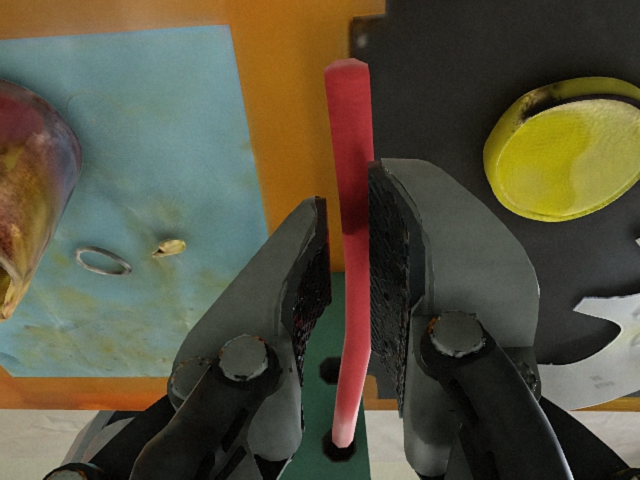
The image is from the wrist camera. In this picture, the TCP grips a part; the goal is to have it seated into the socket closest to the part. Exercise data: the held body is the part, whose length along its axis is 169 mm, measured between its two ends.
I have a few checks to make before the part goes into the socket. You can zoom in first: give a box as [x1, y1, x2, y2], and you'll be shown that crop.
[290, 380, 390, 480]
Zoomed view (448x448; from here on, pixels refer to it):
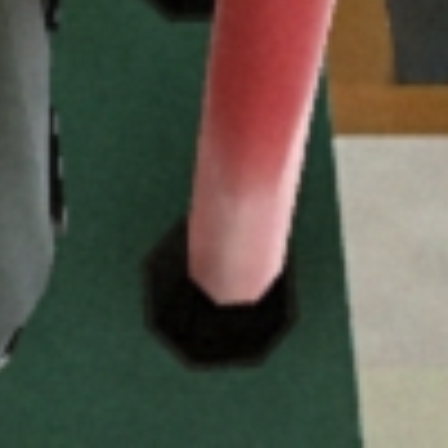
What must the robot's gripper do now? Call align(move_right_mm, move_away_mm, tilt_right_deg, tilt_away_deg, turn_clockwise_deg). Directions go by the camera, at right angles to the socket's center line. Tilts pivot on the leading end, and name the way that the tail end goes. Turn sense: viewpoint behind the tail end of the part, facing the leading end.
align(-1.6, -0.1, -1, 0, 0)
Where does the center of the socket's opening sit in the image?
(219, 290)
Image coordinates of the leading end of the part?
(234, 254)
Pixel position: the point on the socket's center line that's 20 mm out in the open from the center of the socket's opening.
(214, 201)
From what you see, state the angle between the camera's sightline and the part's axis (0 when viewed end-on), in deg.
22 deg
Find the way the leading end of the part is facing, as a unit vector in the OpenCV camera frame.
[0.03, 0.67, 0.74]
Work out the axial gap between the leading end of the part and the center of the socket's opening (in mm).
8 mm
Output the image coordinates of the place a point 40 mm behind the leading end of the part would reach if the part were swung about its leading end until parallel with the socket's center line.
(227, 53)
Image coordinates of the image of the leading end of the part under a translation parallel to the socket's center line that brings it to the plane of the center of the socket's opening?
(235, 288)
